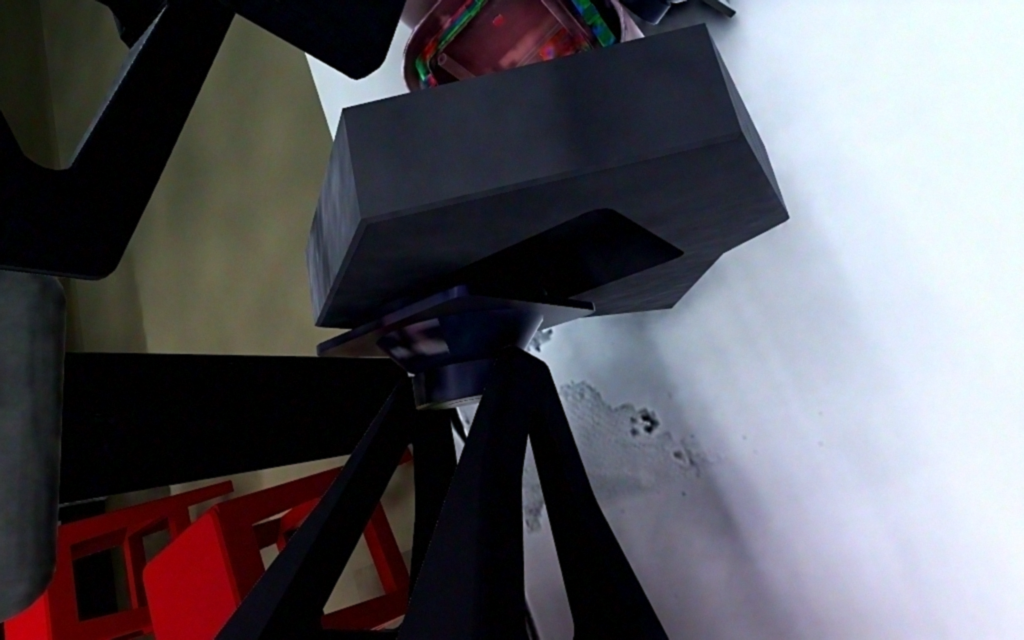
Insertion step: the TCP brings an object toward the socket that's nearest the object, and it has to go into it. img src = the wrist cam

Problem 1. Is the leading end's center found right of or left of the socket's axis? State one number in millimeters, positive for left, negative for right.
25

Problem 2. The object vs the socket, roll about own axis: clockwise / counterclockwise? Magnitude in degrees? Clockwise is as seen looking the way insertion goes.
counterclockwise, 5 deg

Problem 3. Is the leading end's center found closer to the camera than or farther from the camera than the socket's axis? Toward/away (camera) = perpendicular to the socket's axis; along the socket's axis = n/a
farther

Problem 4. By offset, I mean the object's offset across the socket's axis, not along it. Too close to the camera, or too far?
Too far.

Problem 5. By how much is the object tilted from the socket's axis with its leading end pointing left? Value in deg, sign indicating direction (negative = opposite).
-2

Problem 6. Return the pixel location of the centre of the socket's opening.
(550, 274)

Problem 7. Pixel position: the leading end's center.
(456, 306)

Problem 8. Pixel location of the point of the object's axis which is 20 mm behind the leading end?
(469, 382)

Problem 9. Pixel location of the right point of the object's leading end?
(545, 289)

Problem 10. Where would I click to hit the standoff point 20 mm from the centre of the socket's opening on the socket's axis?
(569, 353)

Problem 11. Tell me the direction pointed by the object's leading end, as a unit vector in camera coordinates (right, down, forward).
[-0.18, -0.96, 0.20]

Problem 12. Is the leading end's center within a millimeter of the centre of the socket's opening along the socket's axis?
yes

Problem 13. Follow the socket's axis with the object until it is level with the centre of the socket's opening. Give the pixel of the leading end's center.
(456, 304)

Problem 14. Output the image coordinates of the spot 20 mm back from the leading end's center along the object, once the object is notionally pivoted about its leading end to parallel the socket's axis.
(471, 382)

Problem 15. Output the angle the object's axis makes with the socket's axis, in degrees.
2 deg
